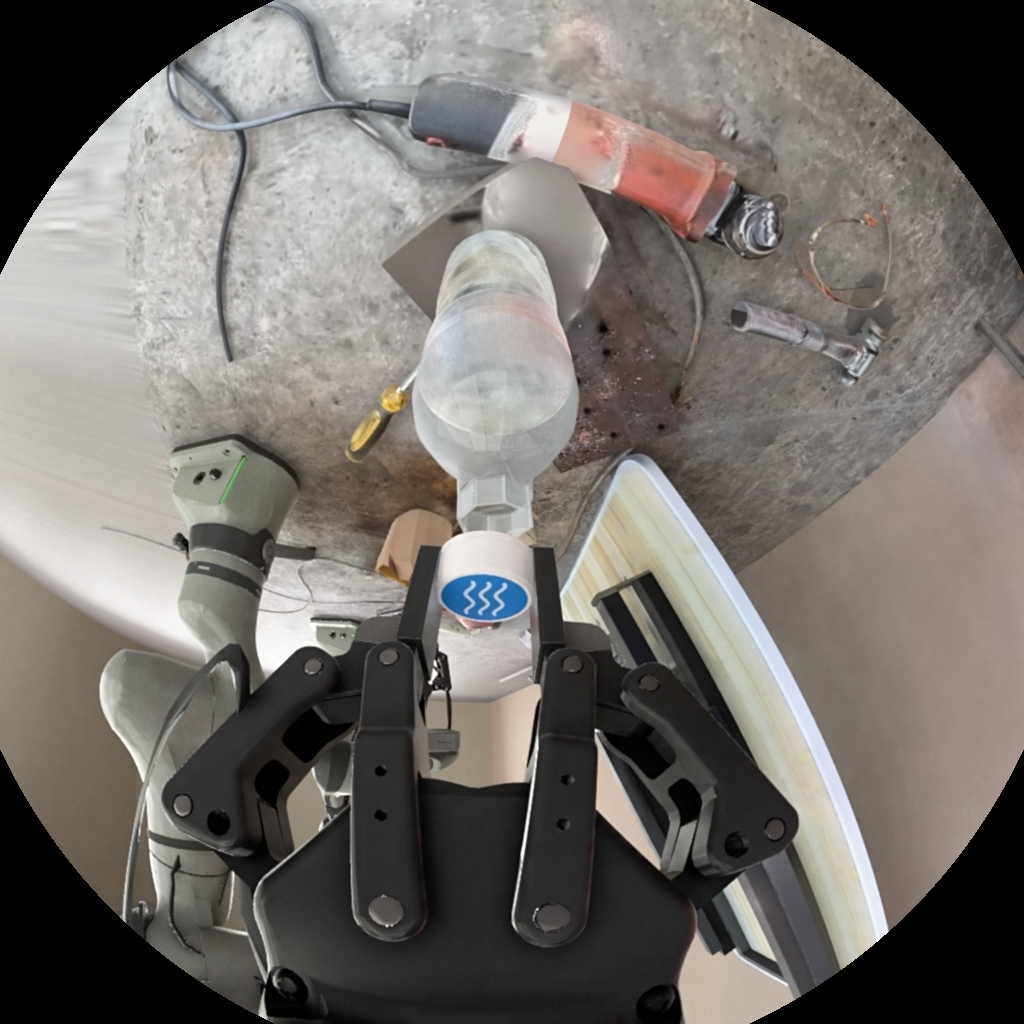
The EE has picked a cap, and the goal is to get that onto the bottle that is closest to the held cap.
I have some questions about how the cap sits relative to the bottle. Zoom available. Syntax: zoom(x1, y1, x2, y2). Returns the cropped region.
zoom(420, 430, 610, 620)
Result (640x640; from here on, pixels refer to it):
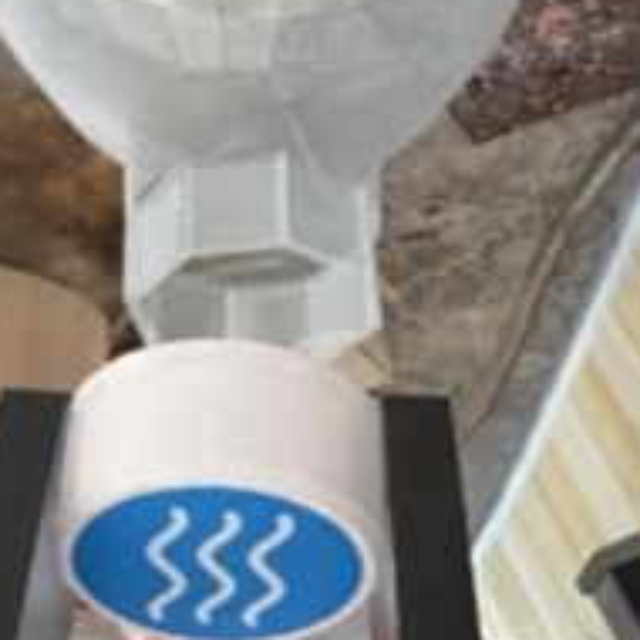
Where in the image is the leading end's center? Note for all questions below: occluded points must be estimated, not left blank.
[225, 449]
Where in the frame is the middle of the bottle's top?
[254, 312]
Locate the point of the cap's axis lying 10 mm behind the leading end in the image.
[220, 534]
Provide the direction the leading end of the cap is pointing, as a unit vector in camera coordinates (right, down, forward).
[0.01, -0.70, 0.71]
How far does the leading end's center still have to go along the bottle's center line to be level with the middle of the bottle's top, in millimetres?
13.0 mm
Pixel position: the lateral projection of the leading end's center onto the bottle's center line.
[256, 429]
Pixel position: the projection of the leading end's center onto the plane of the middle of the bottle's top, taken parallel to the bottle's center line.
[224, 333]
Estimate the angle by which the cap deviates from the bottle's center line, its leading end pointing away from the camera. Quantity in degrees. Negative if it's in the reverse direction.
+12
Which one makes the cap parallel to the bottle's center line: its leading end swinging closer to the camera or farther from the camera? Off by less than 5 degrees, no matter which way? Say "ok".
closer
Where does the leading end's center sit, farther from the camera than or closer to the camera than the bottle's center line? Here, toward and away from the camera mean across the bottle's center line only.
farther
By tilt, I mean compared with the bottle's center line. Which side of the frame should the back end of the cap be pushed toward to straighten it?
Right
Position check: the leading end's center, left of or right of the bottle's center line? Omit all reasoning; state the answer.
left
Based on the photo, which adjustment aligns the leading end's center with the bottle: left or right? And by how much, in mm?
right, 3.0 mm
